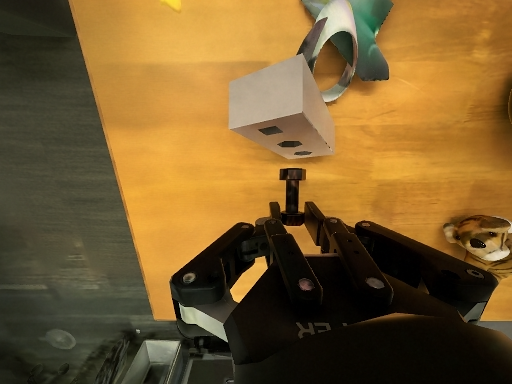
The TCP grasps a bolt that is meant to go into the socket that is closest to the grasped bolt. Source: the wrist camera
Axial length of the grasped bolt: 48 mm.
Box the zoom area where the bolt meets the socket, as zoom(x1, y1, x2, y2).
zoom(220, 110, 350, 240)
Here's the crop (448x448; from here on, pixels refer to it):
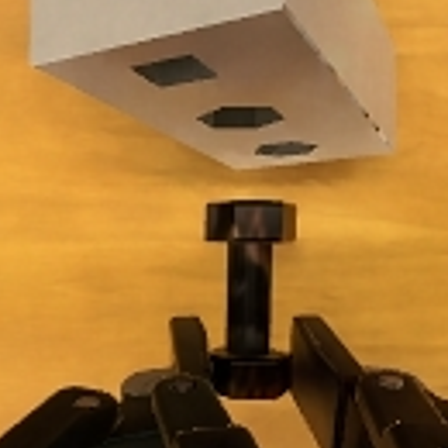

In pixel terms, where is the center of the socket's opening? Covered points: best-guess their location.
(240, 118)

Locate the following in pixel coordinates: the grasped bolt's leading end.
(251, 200)

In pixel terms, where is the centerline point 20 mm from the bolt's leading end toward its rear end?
(249, 280)

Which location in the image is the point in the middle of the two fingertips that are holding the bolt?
(243, 351)

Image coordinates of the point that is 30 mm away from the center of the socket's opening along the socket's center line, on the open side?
(240, 232)

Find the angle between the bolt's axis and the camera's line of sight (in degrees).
87.1°

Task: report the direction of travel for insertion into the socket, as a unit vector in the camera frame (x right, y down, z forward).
[0.01, -1.00, 0.04]

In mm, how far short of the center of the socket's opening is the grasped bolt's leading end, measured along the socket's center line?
23 mm

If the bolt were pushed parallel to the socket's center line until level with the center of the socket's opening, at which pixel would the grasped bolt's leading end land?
(251, 109)

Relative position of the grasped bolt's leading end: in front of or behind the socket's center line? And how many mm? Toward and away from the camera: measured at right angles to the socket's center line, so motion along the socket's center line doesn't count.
Can't tell exactly from this view: somewhere between 15 mm in front and 2 mm in front. A closer look or another angle would help.

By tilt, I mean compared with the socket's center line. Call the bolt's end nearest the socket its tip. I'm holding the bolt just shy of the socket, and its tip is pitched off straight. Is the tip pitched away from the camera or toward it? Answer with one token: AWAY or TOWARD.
TOWARD

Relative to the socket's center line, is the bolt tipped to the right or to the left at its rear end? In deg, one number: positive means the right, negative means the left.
-1.4
